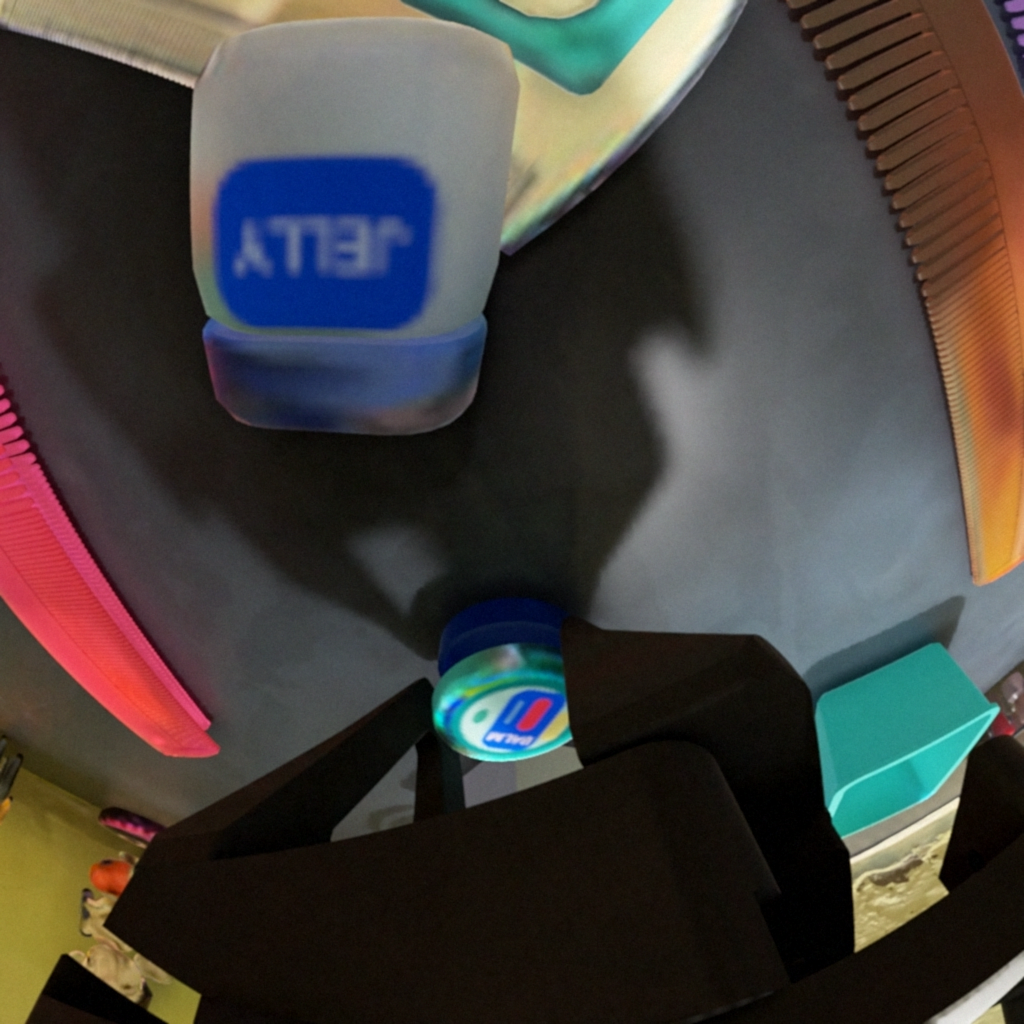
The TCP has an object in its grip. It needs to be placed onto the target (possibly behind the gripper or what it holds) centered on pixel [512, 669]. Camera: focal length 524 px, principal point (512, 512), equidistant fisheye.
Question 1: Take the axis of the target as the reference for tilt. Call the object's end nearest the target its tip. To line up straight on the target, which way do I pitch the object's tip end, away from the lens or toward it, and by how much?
Toward the lens, 5°
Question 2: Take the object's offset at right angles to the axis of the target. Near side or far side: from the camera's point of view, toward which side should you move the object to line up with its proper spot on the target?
Near side
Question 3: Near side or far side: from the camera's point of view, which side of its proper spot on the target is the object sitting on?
Far side
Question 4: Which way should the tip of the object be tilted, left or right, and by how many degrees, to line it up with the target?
Right, 7 degrees
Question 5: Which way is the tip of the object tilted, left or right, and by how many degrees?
Left, 7 degrees
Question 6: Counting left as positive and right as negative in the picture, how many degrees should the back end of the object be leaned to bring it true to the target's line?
7°
